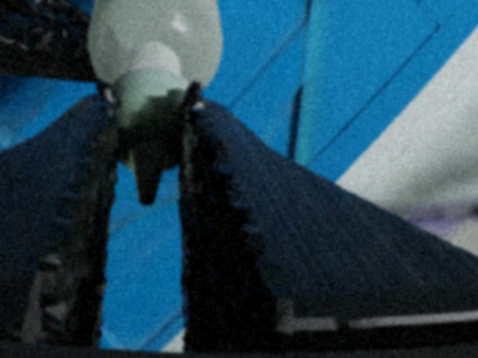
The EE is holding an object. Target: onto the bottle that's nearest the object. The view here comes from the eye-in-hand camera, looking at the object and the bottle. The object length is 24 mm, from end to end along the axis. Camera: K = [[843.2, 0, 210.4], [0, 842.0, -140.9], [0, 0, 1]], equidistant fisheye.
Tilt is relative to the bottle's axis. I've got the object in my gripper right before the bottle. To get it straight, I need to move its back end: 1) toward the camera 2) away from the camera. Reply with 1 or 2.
1
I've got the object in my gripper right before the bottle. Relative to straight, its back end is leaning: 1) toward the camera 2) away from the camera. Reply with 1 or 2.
2
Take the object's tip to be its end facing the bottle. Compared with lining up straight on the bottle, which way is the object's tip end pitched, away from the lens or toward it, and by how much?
Toward the lens, 12°
